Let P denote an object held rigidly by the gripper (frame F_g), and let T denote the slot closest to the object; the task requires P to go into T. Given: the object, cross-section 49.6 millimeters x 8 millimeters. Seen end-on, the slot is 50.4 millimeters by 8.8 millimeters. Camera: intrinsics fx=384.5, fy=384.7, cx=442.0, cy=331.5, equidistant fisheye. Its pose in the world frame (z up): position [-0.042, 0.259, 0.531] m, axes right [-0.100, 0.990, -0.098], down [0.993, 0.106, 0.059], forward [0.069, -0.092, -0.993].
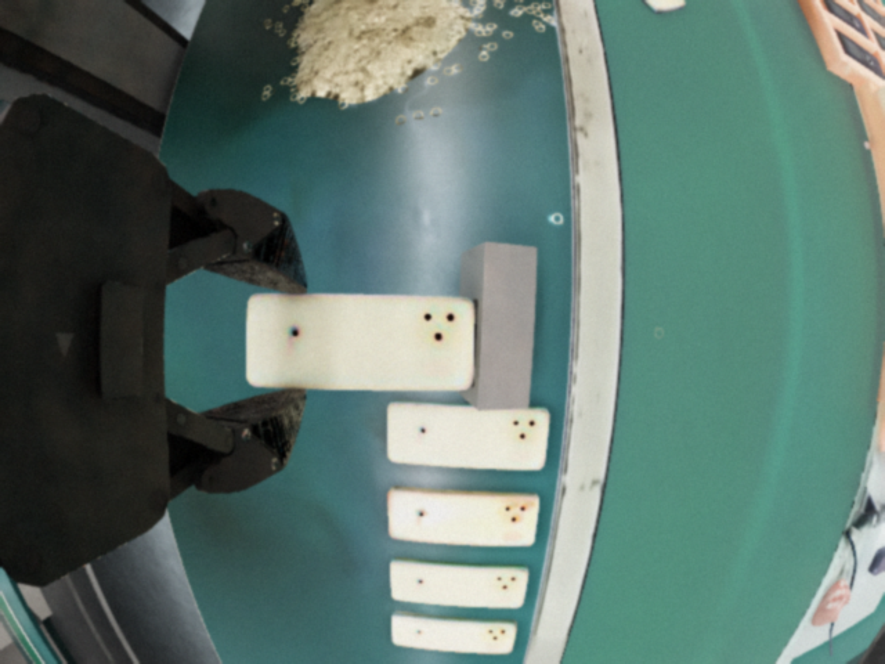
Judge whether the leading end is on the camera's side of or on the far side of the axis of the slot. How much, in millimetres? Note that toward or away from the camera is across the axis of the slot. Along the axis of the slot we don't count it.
Unclear from this view: somewhere between 15 mm to the camera's side and 4 mm to the camera's side. A closer look or another angle would help.

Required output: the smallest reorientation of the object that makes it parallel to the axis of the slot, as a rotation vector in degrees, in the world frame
[-4, 0, -1]

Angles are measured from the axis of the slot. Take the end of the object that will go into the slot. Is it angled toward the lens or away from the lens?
Toward the lens

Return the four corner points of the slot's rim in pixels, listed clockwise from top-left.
[473, 299], [478, 299], [473, 390], [469, 386]

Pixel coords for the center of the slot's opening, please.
[473, 344]

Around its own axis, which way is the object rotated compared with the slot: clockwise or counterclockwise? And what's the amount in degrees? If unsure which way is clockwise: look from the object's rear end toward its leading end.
counterclockwise, 5 degrees

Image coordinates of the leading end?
[473, 343]

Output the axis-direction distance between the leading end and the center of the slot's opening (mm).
3 mm

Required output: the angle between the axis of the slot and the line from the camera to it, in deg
72 degrees

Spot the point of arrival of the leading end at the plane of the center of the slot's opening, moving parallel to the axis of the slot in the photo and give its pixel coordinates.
[477, 343]

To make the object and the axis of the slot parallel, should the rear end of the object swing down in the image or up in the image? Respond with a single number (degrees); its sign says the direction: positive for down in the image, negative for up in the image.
0

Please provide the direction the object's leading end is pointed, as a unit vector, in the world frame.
[-0.07, 0.96, -0.26]

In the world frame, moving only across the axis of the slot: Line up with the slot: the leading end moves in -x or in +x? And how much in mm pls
+x, 1 mm

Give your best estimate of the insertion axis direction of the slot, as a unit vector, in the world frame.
[-0.06, 0.95, -0.32]

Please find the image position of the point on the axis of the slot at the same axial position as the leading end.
[469, 344]

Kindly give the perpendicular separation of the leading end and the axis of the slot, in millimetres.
7 mm
